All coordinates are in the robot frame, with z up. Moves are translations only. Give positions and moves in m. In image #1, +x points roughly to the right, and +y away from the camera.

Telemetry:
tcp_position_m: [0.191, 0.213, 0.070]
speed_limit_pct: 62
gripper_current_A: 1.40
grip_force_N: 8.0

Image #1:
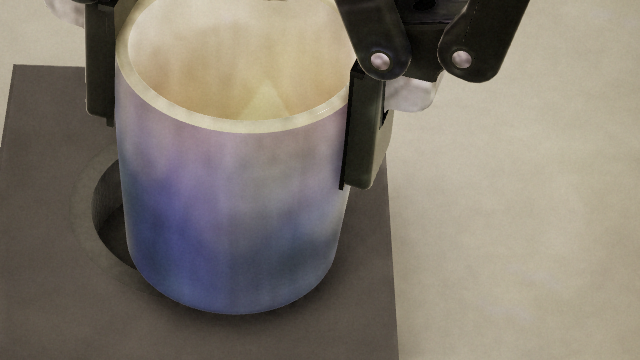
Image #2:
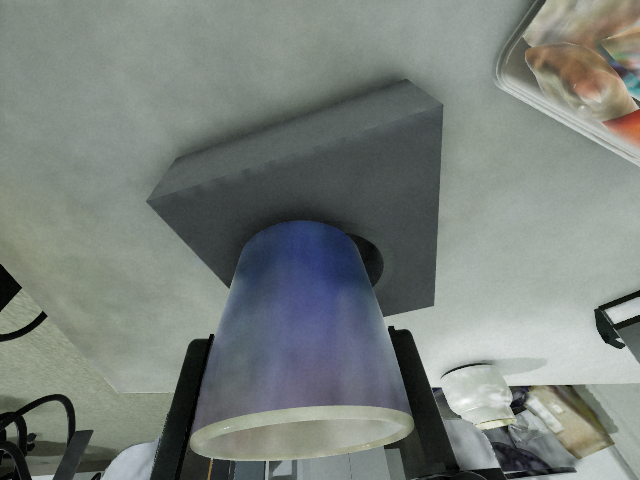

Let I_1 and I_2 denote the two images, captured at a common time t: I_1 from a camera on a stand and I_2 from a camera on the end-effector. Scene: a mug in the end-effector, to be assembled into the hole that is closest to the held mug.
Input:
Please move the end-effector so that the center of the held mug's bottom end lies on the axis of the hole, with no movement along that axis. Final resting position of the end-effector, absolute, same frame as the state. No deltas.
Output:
[0.183, 0.229, 0.070]
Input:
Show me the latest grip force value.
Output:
8.0 N
